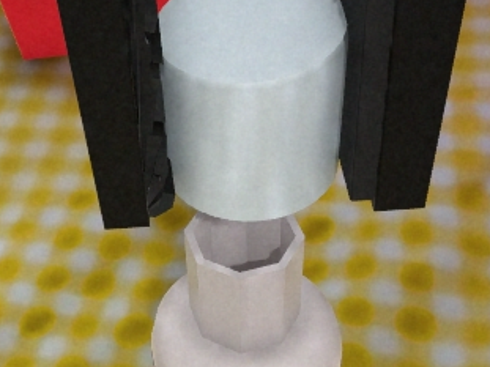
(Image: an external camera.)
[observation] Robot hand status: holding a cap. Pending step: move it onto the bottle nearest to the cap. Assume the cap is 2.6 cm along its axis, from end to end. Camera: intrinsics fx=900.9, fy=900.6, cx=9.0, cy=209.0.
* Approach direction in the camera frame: [0.18, 0.68, 0.71]
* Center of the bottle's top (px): (242, 233)
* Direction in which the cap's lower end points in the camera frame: [0.20, 0.68, 0.71]
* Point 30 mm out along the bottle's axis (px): (243, 104)
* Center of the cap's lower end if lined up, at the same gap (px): (243, 135)

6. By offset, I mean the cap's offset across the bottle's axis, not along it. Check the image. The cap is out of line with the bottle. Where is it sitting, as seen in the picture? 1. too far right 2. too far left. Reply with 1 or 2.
1
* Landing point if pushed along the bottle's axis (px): (248, 259)
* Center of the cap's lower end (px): (249, 160)
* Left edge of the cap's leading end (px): (164, 162)

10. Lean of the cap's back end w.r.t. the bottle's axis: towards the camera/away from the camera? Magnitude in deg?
0°
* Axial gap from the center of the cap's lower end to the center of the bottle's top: 24 mm

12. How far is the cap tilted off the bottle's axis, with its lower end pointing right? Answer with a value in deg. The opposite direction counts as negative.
1

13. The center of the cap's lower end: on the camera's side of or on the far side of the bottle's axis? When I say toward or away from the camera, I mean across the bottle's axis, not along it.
Camera's side

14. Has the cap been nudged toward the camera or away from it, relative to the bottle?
Toward it
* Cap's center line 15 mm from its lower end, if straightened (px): (249, 84)
